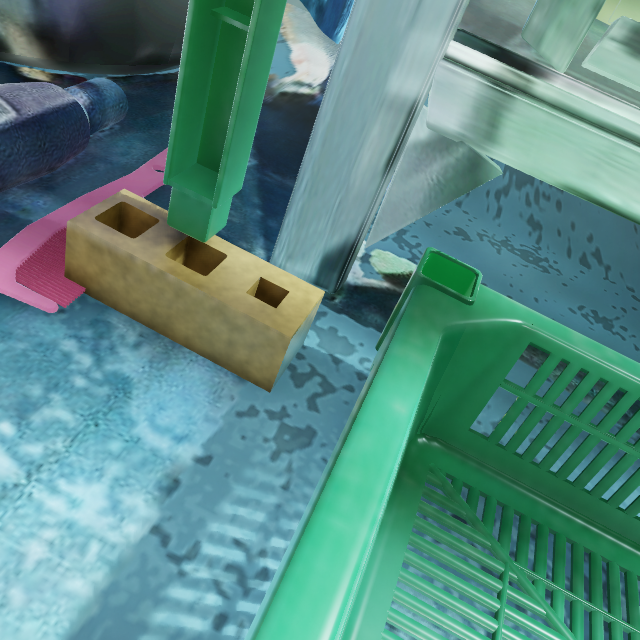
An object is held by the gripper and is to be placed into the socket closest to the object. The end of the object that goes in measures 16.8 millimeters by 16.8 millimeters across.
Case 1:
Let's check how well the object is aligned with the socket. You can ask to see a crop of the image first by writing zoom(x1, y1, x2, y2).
zoom(10, 40, 290, 320)
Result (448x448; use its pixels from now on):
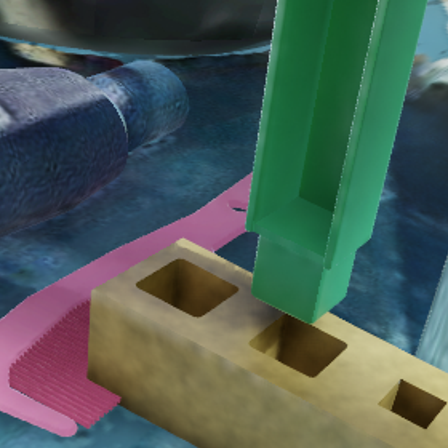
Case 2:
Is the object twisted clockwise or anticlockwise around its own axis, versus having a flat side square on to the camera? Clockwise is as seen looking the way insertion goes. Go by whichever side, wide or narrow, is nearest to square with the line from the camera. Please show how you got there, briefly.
Across its lower end, its midline runs from (267, 282) to (329, 313)
Square to the camera, that would run from (261, 289) to (334, 305)
So it's rolled about 25° clockwise
=> Clockwise
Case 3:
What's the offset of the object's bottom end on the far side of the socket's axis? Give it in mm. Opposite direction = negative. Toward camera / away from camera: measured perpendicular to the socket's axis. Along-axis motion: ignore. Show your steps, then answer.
Lower end at (298, 297), socket at (299, 344)
Gap along the axis ≈ 5.8 mm
Pushed straight in, it lands at (294, 317)
Its miss has a component of 24.9 px further from the camera
Scale that way ≈ 2.5 px/mm
Offset = 24.9 / 2.5 = 10.0 mm
=> +10.0
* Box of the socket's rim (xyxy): [245, 312, 350, 379]
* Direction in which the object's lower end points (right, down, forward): [-0.29, 0.72, 0.63]
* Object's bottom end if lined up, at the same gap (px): (304, 324)
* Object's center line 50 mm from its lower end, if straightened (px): (342, 93)
